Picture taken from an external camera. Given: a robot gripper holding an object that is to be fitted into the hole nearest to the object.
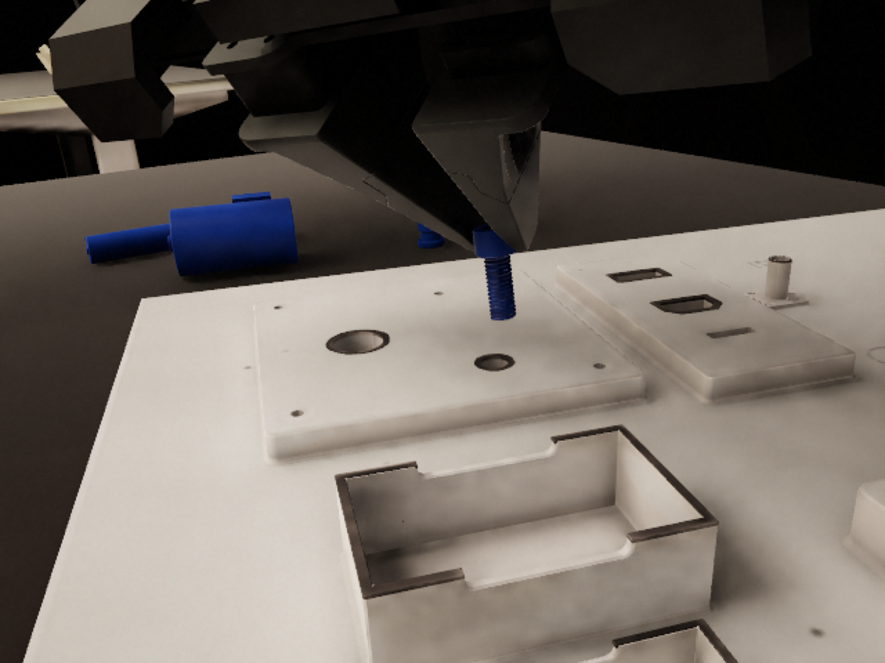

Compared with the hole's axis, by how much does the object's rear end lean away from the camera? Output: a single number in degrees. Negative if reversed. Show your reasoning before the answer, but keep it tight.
Leading end at (503, 316)
20 mm back along its center line: (496, 253)
If it were straight, that would be at (502, 254)
The difference has a component of 1.0 px farther from the camera
At about 0.95 px/mm, that's 1.0 / 0.95 = 1.1 mm
Its rear end leans asin(1.1 / 20) = 3° that way, so its leading end points closer to the camera
Answer: 3

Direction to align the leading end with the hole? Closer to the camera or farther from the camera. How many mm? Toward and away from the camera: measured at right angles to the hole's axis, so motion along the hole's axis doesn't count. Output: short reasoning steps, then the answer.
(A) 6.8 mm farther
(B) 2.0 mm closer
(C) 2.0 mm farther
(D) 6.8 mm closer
Leading end at (503, 316), hole at (494, 362)
Gap along the axis ≈ 12.5 mm
Pushed straight in, it lands at (504, 352)
Its miss has a component of 8.8 px farther from the camera
Scale that way ≈ 1.3 px/mm
Offset = 8.8 / 1.3 = 6.8 mm
Answer: D

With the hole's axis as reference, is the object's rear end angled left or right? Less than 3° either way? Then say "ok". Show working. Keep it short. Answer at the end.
Leading end at (503, 316)
20 mm back along its center line: (496, 253)
If it were straight, that would be at (502, 254)
The difference has a component of 5.6 px left
At about 3.32 px/mm, that's 5.6 / 3.32 = 1.7 mm
Its rear end leans asin(1.7 / 20) = 5° that way, so its leading end points right
Answer: left
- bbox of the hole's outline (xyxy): [480, 356, 508, 367]
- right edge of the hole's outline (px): (508, 361)
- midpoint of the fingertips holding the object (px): (500, 242)
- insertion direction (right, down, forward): [0.05, 0.93, 0.38]
